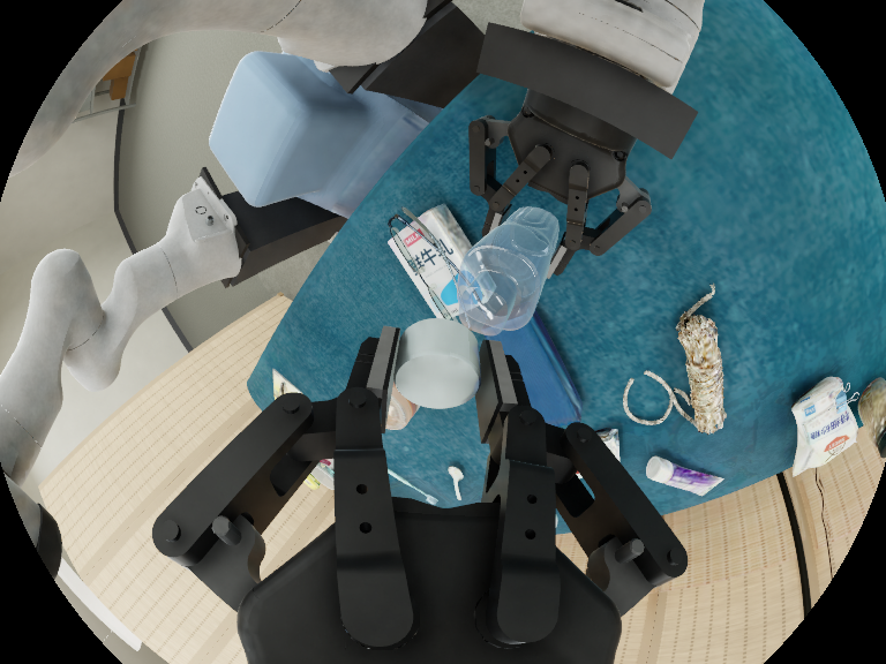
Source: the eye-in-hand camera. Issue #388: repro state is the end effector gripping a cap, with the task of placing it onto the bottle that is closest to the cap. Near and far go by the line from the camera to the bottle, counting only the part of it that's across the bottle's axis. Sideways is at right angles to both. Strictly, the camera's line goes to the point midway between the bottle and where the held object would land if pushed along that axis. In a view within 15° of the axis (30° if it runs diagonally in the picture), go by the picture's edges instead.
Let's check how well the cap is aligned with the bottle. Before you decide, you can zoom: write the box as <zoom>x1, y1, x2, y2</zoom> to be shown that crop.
<zoom>400, 250, 570, 420</zoom>
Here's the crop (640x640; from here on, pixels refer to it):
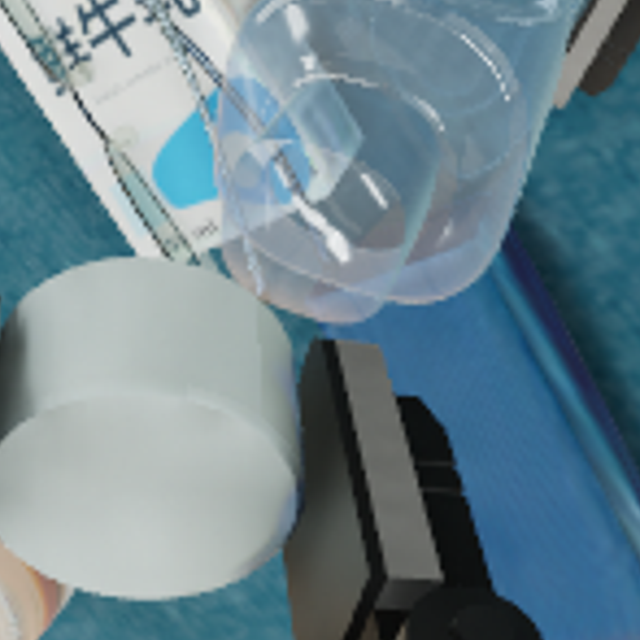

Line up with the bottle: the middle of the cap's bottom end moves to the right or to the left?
right

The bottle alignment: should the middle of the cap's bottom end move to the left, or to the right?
right

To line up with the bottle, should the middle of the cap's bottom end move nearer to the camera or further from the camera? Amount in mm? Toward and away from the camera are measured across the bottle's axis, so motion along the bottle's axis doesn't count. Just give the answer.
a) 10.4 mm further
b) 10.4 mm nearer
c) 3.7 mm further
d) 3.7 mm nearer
d

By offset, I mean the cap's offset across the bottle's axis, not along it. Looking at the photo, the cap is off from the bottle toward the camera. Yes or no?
No

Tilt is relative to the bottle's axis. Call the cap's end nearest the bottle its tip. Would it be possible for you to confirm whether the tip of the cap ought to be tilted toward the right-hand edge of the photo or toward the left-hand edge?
It ought to be tilted toward the right-hand edge.

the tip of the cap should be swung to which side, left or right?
right
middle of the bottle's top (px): (309, 234)
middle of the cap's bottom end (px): (144, 378)
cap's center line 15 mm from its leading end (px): (139, 482)
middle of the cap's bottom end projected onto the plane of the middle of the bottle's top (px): (258, 227)
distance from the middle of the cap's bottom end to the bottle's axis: 7.2 mm
